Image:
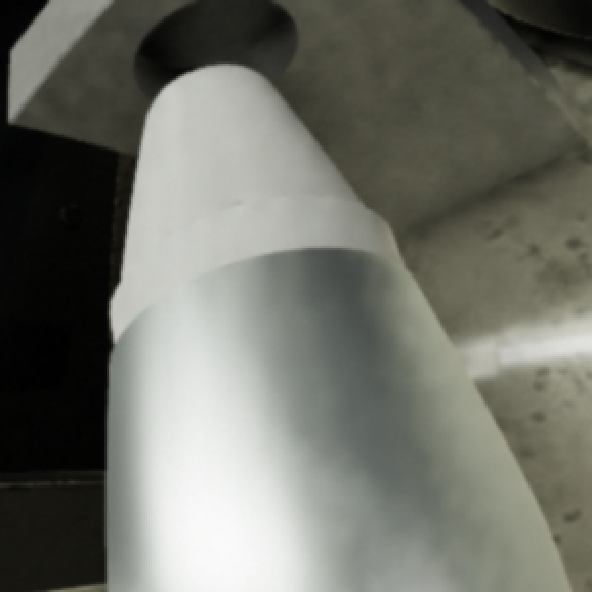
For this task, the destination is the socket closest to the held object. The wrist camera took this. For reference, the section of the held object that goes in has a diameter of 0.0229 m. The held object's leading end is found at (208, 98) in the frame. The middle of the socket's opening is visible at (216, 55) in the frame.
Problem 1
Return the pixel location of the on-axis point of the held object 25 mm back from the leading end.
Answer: (235, 217)
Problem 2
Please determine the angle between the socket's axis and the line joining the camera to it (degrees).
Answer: 38
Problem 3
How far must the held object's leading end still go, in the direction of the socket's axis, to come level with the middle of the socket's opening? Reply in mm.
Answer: 6.6 mm
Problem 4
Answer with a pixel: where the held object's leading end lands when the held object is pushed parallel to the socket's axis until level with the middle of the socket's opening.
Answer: (203, 73)
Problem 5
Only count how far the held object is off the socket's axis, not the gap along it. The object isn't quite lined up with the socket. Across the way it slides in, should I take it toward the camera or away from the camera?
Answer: toward
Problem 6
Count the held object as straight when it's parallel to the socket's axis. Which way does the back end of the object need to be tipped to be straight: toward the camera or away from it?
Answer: The back end needs to be tipped toward the camera.
